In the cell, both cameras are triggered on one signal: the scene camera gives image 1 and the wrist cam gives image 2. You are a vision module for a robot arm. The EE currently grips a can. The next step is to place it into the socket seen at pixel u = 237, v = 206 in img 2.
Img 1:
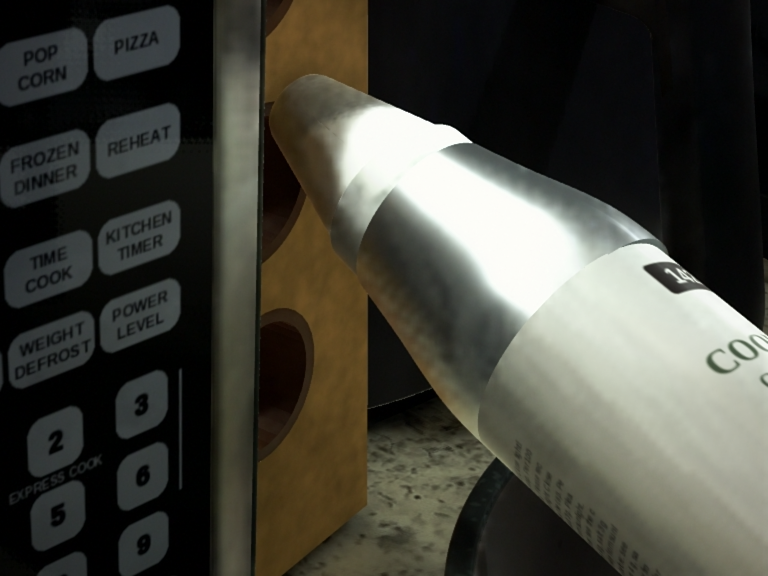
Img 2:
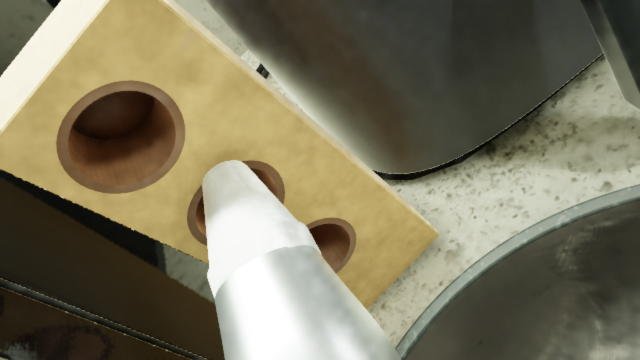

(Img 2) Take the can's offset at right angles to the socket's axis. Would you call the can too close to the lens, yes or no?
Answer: Yes
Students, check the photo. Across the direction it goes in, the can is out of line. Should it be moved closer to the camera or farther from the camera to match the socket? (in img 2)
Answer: Farther
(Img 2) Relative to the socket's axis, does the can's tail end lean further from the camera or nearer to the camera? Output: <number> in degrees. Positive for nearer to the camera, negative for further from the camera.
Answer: -19
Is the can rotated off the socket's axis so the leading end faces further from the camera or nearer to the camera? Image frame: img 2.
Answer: Nearer
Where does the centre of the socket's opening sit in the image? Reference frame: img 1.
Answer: (256, 187)
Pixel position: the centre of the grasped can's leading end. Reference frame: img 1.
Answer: (295, 101)
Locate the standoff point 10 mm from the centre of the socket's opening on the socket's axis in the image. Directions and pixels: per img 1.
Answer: (290, 198)
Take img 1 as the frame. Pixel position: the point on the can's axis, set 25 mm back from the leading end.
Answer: (364, 162)
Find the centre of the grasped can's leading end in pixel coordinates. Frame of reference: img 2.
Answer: (223, 172)
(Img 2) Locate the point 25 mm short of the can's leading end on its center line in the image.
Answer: (247, 225)
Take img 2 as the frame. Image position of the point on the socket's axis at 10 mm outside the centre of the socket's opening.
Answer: (246, 220)
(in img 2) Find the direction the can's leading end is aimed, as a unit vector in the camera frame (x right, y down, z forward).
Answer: [-0.43, -0.76, 0.48]
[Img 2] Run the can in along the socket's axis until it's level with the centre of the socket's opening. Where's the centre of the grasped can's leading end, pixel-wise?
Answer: (220, 167)
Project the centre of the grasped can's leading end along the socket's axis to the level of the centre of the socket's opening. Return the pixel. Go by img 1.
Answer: (281, 97)
